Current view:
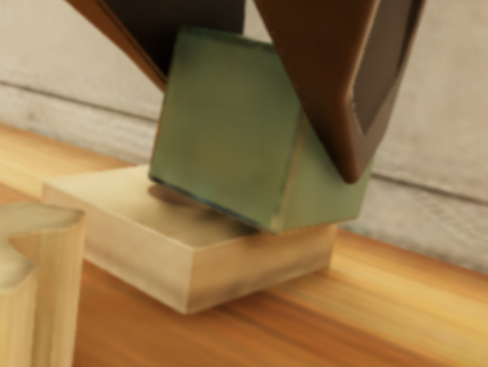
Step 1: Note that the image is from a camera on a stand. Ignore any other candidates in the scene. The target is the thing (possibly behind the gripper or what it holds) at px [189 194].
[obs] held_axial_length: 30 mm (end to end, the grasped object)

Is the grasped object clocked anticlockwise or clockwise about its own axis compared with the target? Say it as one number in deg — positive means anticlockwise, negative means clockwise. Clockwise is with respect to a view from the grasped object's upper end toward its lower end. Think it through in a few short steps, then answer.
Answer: Across its lower end, its midline runs from (191, 176) to (321, 230)
Matched to the target, that would run from (193, 176) to (320, 230)
So it's rolled about 2° anticlockwise
=> 2
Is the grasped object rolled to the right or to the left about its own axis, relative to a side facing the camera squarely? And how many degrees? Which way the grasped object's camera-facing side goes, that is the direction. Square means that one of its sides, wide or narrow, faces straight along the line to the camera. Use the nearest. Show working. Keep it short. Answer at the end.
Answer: Across its lower end, its midline runs from (191, 176) to (321, 230)
Square to the camera, that would run from (175, 181) to (331, 221)
So it's rolled about 31° to the left
=> left, 31°
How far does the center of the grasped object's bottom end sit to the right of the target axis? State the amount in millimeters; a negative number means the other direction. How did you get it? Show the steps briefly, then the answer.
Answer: Lower end at (251, 200), target at (189, 194)
Gap along the axis ≈ 2.4 mm
Pushed straight on, it lands at (249, 213)
Its miss has a component of 61.9 px to the right
Scale that way ≈ 5.22 px/mm
Offset = 61.9 / 5.22 = 11.9 mm
=> 11.9
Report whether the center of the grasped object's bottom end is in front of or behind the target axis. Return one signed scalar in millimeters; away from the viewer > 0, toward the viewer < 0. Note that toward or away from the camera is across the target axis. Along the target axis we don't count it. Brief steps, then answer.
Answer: Lower end at (251, 200), target at (189, 194)
Gap along the axis ≈ 2.4 mm
Pushed straight on, it lands at (249, 213)
Its miss has a component of 9.6 px toward the viewer
Scale that way ≈ 1.46 px/mm
Offset = 9.6 / 1.46 = 6.6 mm
=> -6.6
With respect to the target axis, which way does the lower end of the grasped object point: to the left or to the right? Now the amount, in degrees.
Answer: left, 5°
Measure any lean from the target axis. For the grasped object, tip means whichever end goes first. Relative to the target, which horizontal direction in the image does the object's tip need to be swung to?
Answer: Right
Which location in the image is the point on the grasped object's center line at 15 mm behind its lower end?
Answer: (269, 124)
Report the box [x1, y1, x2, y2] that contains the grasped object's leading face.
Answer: [143, 173, 360, 239]
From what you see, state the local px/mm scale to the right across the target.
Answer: 5.0
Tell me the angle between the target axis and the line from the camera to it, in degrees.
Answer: 74°
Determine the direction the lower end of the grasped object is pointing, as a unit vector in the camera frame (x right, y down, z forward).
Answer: [-0.18, 0.97, 0.19]
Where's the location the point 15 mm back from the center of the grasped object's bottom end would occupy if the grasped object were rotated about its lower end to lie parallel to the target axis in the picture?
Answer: (262, 123)
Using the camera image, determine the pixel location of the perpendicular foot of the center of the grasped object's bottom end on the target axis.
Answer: (190, 182)
